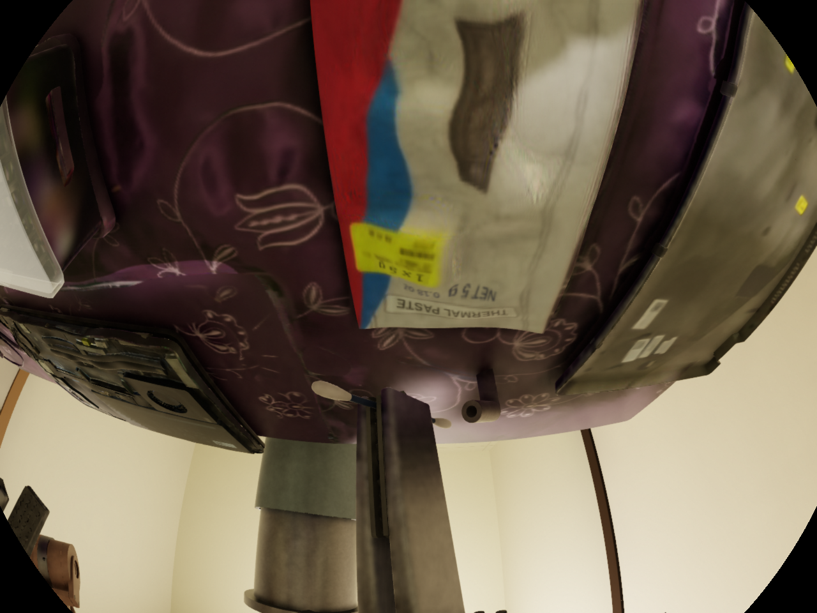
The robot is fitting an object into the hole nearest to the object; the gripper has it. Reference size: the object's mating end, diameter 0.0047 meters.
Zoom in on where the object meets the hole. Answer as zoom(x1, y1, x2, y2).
zoom(400, 390, 500, 490)
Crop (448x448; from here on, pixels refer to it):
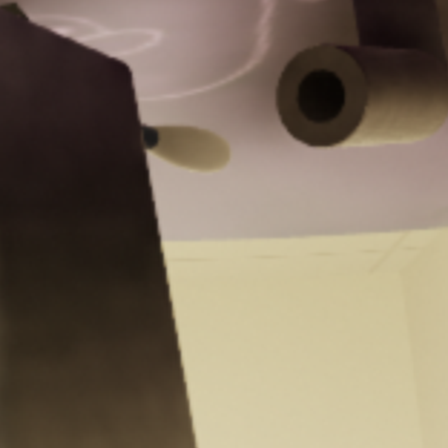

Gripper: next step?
Swing the object's back end 8 deg toward the bottom of the picture and 2 deg to the far side, pivoting on its leading end. Shift the object 6.5 mm toward the top of the picture and 3.0 mm to the near side. Then slide it straight in.
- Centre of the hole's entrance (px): (321, 96)
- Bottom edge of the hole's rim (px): (321, 123)
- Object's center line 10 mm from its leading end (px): (175, 144)
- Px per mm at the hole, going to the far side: 7.6
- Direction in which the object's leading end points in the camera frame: [0.59, 0.42, 0.69]
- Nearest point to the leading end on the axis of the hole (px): (247, 95)
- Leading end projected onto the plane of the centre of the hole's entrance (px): (298, 152)
